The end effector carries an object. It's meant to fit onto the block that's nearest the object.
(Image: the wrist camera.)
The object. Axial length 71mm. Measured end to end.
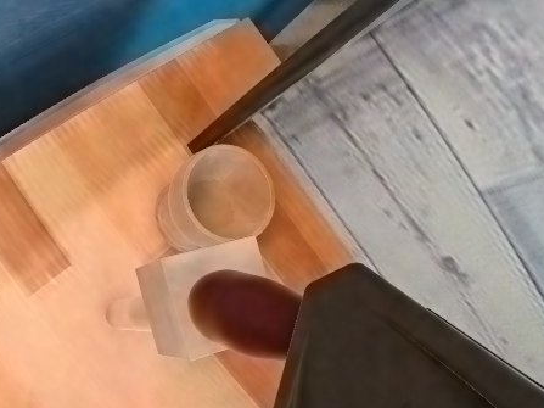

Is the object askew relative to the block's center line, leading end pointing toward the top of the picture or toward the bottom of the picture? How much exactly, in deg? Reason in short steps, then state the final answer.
Leading end at (214,302)
30 mm back along its center line: (277,324)
If it were straight, that would be at (267,296)
The difference has a component of 28.8 px toward the bottom of the picture
At about 4.78 px/mm, that's 28.8 / 4.78 = 6.0 mm
Its back end leans asin(6.0 / 30) = 12° that way, so its leading end points toward the top of the picture
So: 12 degrees up

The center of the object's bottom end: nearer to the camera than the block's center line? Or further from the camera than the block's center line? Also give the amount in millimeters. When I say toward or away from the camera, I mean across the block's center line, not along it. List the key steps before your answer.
Leading end at (214,302), block at (223,295)
Gap along the axis ≈ 3.7 mm
Pushed straight on, it lands at (209,303)
Its miss has a component of 15.6 px nearer to the camera
Scale that way ≈ 3.52 px/mm
Offset = 15.6 / 3.52 = 4.4 mm
So: 4.4 mm nearer

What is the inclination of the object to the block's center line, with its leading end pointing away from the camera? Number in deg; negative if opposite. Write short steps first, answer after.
Leading end at (214,302)
30 mm back along its center line: (277,324)
If it were straight, that would be at (267,296)
The difference has a component of 8.0 px further from the camera
At about 4.29 px/mm, that's 8.0 / 4.29 = 1.9 mm
Its back end leans asin(1.9 / 30) = 4° that way, so its leading end points nearer to the camera
So: -4

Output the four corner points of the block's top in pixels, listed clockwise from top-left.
(160,257), (256,233), (283,329), (189,361)

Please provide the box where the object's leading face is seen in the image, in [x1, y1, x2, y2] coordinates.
[185, 271, 242, 333]

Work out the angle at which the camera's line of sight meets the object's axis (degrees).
28

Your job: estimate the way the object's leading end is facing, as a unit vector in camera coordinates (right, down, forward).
[-0.58, 0.08, 0.81]
